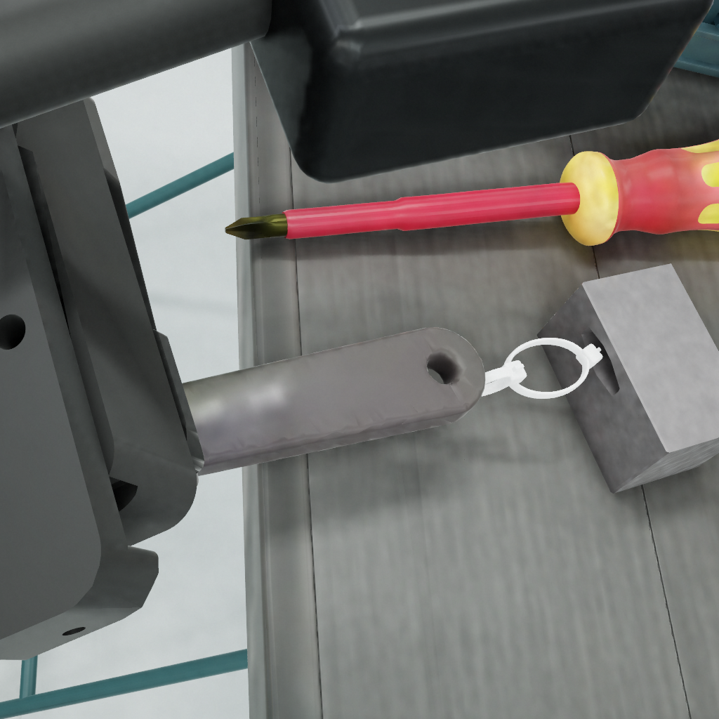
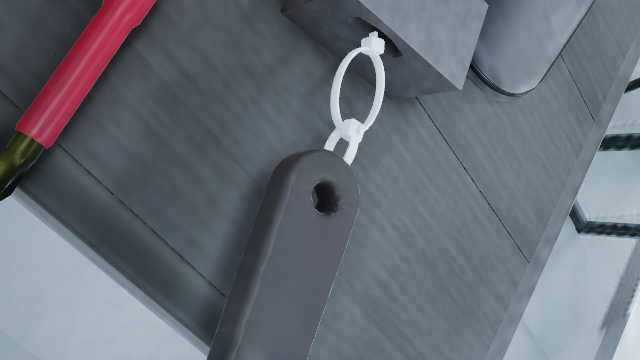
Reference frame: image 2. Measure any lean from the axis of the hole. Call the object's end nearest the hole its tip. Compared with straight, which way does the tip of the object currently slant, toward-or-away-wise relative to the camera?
Away from the camera
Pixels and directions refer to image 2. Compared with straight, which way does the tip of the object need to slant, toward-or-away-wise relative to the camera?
Toward the camera
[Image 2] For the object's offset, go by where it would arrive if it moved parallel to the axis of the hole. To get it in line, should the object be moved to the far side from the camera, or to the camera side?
To the far side from the camera, 2 mm.
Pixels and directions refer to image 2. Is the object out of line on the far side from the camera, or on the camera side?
On the camera side, 2 mm.
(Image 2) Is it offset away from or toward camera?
Toward
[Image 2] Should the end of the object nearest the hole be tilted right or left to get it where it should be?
right
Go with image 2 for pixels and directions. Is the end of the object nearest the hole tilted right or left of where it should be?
left
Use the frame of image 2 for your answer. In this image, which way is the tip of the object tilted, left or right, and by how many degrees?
Left, 1.6 degrees
